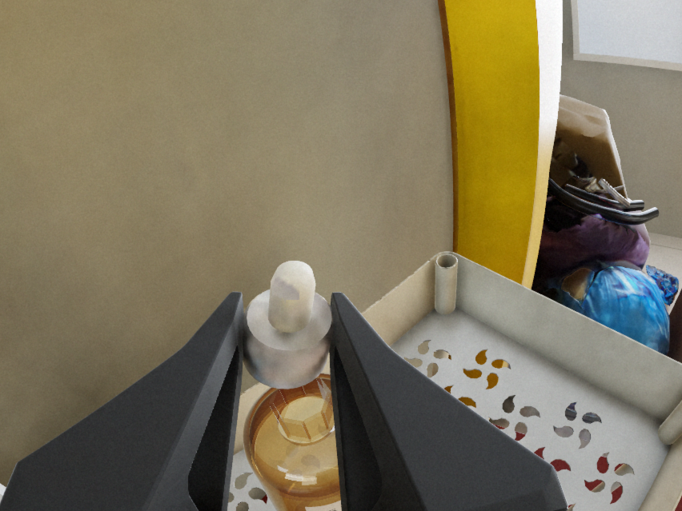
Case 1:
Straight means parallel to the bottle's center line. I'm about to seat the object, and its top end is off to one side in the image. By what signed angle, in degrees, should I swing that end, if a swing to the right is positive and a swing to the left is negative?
-10°
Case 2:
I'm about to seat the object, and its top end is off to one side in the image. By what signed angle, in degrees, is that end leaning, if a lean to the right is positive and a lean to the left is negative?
10°
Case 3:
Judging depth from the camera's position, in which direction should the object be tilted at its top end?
Away from the camera's position
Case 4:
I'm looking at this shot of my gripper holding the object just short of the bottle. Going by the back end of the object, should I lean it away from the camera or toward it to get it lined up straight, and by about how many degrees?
Away from the camera, 8°
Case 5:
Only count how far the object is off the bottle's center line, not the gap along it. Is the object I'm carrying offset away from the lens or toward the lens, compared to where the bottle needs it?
It's offset away from the lens.
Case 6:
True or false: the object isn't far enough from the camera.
False
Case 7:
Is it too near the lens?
No
